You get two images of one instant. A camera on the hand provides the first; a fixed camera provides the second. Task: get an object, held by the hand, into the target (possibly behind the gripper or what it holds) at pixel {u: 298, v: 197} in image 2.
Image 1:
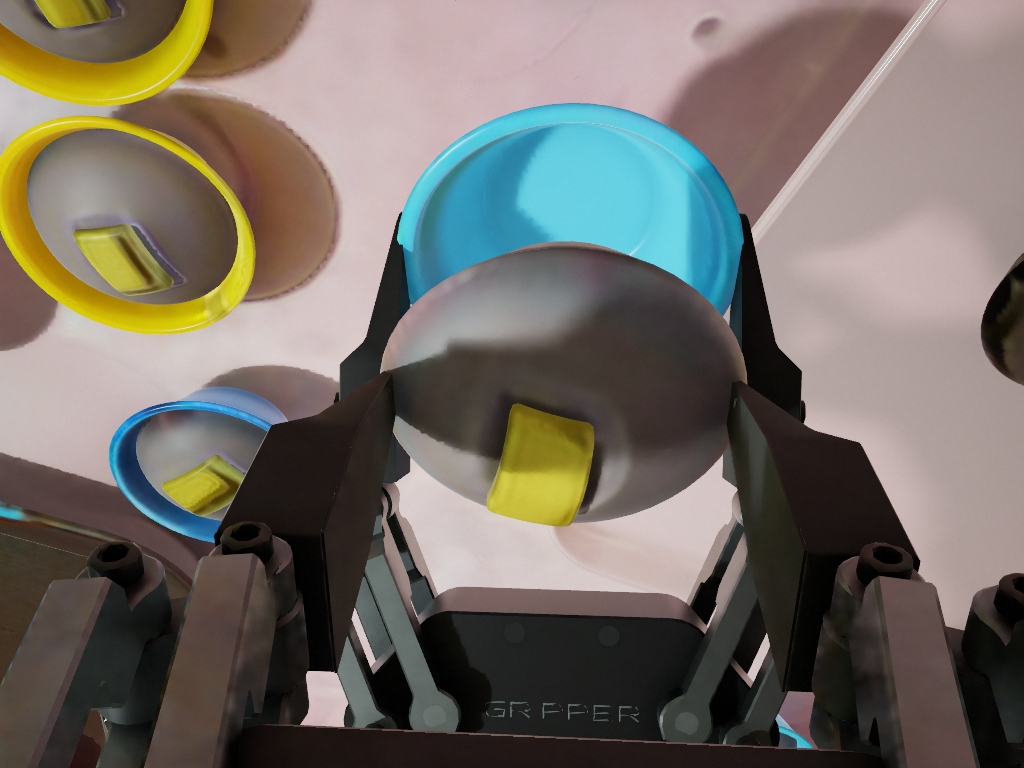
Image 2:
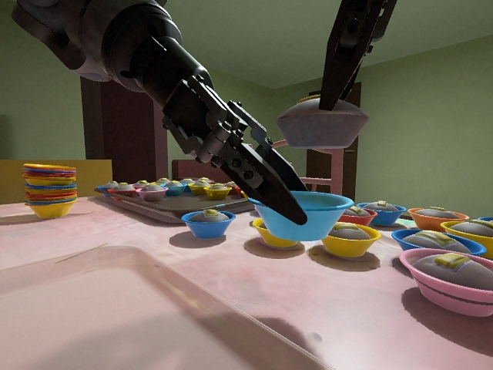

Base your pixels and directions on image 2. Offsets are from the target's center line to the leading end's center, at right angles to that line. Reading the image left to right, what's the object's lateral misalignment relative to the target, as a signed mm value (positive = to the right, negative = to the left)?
+13.2 mm

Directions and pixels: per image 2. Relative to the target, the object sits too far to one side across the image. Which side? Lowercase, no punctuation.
right

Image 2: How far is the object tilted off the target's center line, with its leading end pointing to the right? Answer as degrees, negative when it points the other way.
0
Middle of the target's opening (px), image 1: [570, 265]
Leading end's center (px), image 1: [565, 330]
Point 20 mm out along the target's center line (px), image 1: [569, 324]
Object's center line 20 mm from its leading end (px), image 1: [563, 406]
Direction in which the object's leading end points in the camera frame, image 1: [0.06, -0.69, 0.72]
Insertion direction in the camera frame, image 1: [0.05, -0.69, 0.72]
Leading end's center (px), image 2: [318, 147]
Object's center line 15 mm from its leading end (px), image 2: [319, 126]
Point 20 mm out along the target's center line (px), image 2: [299, 171]
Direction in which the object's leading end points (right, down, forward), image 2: [-0.01, 0.99, 0.11]
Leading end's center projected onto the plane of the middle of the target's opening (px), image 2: [316, 198]
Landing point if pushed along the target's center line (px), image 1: [567, 215]
